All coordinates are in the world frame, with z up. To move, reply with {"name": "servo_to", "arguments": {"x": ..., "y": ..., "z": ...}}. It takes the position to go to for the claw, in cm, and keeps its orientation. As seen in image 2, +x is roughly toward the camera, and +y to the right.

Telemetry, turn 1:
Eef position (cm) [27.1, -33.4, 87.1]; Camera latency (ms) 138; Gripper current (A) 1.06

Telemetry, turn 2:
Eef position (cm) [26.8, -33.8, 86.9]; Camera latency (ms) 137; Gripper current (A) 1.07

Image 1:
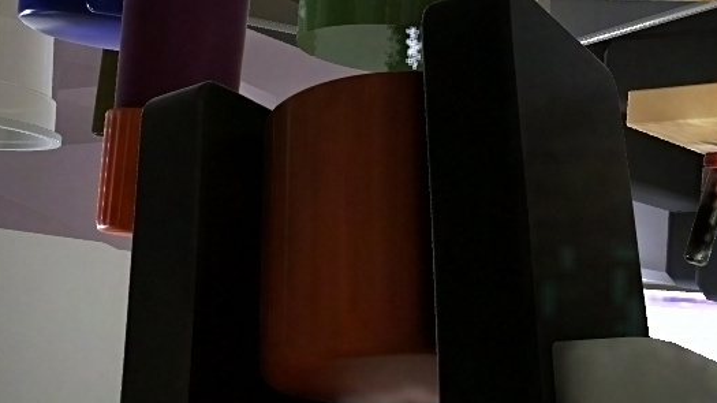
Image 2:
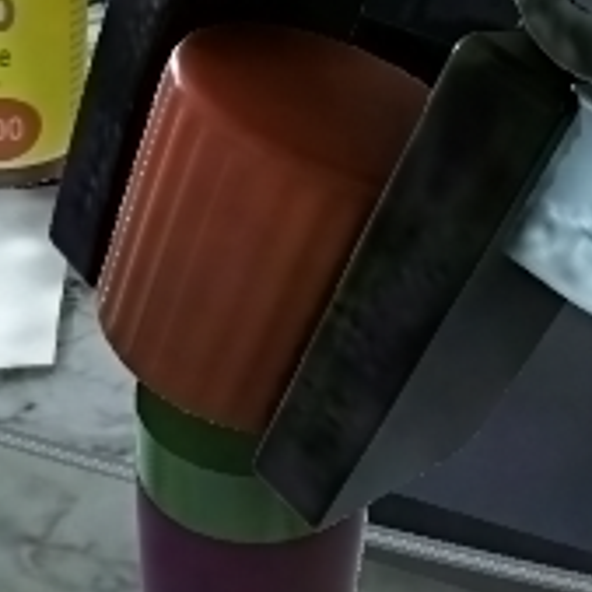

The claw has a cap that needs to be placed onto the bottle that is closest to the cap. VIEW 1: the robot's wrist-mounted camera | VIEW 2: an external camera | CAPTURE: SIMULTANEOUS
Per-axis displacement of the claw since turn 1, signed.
[-0.3, -0.4, -0.2]
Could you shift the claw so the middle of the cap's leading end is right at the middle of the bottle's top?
{"name": "servo_to", "arguments": {"x": 26.8, "y": -33.6, "z": 86.3}}
